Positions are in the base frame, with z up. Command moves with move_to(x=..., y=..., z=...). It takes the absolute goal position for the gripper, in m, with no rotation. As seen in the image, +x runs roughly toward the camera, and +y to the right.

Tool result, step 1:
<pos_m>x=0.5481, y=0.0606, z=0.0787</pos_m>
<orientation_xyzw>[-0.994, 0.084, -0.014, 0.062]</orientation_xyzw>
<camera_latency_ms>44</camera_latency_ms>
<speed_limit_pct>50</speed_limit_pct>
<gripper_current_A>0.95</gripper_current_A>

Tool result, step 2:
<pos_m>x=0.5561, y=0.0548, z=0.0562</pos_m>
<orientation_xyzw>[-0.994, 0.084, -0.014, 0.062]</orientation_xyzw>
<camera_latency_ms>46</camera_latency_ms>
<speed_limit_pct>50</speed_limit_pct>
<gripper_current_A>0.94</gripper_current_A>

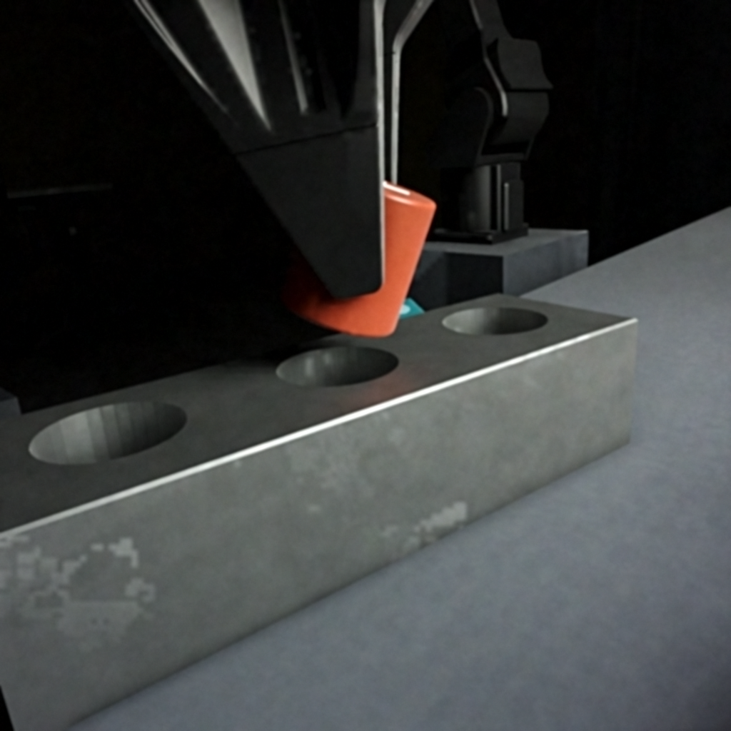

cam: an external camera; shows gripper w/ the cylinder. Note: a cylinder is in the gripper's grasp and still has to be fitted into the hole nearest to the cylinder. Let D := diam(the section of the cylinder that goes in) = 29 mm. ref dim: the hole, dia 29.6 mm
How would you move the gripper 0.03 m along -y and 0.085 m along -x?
move_to(x=0.4711, y=0.0248, z=0.0562)

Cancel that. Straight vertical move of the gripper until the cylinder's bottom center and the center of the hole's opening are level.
move_to(x=0.5561, y=0.0548, z=0.0450)

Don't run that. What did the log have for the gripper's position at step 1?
x=0.5481, y=0.0606, z=0.0787

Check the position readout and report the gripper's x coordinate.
0.5561 m
